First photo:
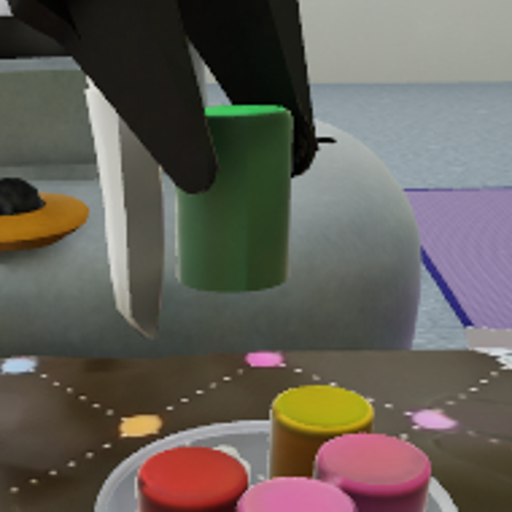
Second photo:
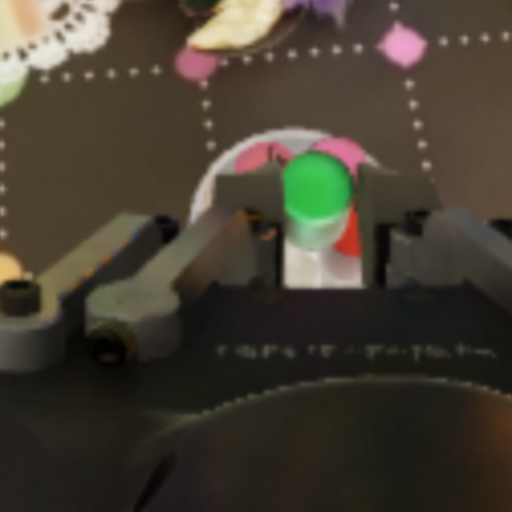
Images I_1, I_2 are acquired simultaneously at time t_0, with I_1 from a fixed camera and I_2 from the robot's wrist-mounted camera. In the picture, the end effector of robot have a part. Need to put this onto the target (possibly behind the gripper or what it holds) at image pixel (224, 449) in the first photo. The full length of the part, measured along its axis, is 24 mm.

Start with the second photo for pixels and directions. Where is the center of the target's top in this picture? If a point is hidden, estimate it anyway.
(301, 263)

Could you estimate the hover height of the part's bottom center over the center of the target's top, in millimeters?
30.6 mm

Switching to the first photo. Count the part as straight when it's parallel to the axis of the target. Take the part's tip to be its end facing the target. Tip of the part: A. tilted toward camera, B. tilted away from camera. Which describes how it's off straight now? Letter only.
A

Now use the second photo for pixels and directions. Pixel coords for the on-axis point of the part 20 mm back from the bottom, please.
(315, 190)

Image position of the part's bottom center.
(311, 216)

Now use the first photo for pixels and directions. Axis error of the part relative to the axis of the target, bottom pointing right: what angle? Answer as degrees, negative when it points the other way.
1

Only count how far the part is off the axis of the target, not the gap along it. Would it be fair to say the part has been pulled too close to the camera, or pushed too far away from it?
pulled

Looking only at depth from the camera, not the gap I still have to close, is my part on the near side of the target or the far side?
It's on the near side.

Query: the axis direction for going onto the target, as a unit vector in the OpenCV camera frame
[0.04, 0.89, 0.46]

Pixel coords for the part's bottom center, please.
(232, 276)

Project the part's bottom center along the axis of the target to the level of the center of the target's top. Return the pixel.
(229, 454)

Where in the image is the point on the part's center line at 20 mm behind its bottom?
(232, 136)

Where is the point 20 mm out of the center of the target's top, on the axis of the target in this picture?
(225, 338)

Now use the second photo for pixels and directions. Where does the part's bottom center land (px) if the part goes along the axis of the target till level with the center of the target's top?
(302, 257)
